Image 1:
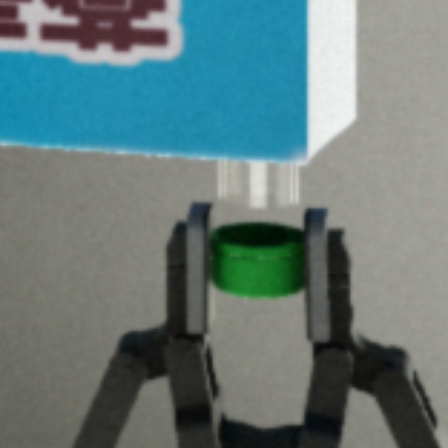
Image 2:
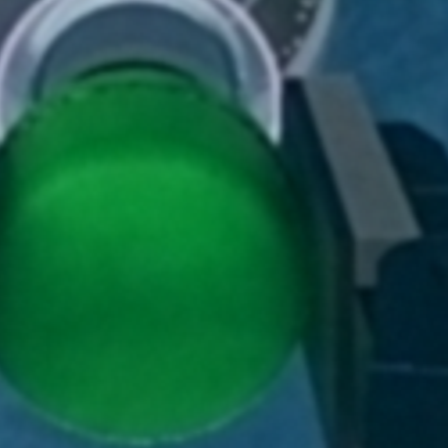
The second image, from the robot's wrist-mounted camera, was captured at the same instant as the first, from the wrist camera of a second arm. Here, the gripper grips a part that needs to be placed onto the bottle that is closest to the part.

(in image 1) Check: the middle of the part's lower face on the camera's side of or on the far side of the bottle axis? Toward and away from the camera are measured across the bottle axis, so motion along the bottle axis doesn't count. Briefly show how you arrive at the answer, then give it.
Image 1: leading end at [258, 234], bottle at [258, 200]
Image 2: leading end at [136, 216], bottle at [135, 160]
Let g be the gap along the axis, d the offset away from image 1's camera, and s the offset to the right in image 1
s ≈ 0.1 mm
In image 1 it looks 10.6 mm out along the axis: 0.98 g - 0.18 d = 10.6
In image 2 it looks 5.4 mm out along the axis: 0.35 g + 0.94 d + 0.03 s = 5.4
Solving: g = 11.1 mm, d = 1.6 mm
Final answer: Far side
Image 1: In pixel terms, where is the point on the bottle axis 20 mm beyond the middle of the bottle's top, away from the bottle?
[258, 263]
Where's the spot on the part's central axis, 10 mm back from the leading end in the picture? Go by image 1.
[259, 265]
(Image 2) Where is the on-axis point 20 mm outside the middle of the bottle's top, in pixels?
[135, 237]
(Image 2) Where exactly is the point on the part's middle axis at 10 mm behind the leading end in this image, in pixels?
[138, 266]
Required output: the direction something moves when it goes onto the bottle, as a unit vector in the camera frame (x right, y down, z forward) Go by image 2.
[0.05, -0.25, 0.97]
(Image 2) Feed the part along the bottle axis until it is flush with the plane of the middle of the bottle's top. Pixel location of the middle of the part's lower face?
[136, 175]
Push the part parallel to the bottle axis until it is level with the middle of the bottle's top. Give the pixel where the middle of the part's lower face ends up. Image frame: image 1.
[258, 199]
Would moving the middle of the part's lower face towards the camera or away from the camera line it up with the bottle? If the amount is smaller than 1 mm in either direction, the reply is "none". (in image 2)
Towards
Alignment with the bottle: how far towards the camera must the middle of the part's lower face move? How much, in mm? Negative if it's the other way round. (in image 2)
1.6
